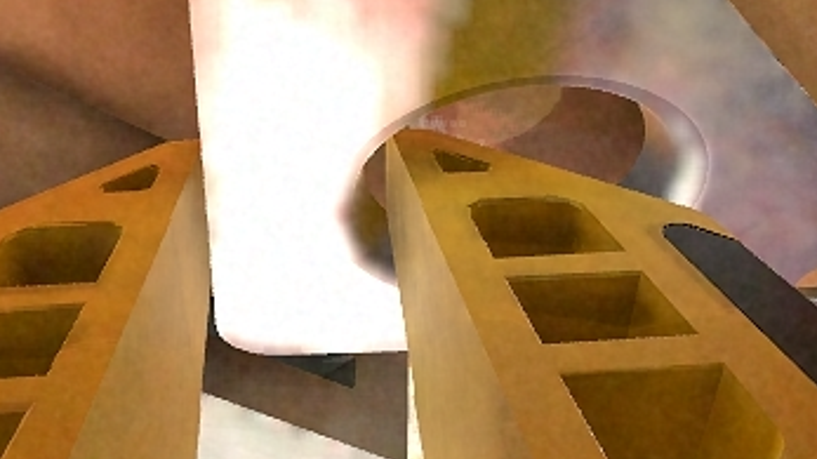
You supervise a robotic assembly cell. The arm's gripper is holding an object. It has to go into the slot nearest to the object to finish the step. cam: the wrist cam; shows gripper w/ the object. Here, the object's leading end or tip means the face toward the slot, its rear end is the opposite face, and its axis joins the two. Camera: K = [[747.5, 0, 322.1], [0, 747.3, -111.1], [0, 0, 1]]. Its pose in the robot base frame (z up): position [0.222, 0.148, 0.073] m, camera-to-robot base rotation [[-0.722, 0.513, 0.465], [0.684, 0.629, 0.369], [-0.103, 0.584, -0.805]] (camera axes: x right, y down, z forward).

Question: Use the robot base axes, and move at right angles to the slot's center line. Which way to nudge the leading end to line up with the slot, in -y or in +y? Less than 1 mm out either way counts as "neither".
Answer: +y
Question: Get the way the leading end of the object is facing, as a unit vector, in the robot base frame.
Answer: [0.99, -0.01, 0.12]
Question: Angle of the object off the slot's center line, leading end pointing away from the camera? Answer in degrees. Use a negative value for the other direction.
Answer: -15
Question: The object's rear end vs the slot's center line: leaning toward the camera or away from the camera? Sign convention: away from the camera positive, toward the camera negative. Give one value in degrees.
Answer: +15
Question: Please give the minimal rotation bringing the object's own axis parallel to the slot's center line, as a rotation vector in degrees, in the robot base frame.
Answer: [-2, 7, 14]
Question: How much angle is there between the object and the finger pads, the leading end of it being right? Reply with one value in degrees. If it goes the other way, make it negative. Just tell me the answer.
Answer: -48
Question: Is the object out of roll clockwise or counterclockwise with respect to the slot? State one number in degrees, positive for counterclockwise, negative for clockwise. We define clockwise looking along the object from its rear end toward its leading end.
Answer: +6
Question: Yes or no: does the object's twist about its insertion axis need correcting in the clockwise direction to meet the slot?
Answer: Yes
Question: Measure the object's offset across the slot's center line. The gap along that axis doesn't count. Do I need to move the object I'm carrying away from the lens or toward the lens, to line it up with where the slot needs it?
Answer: I need to move it away from the lens.
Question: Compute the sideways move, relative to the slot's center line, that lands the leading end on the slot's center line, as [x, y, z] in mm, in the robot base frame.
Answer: [-1.0, 4.1, -3.3]
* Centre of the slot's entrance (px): [255, 334]
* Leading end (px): [237, 341]
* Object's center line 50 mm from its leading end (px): [532, 188]
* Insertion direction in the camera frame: [-0.53, 0.65, 0.54]
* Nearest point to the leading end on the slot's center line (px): [266, 327]
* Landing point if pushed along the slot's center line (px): [226, 348]
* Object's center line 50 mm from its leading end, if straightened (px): [460, 187]
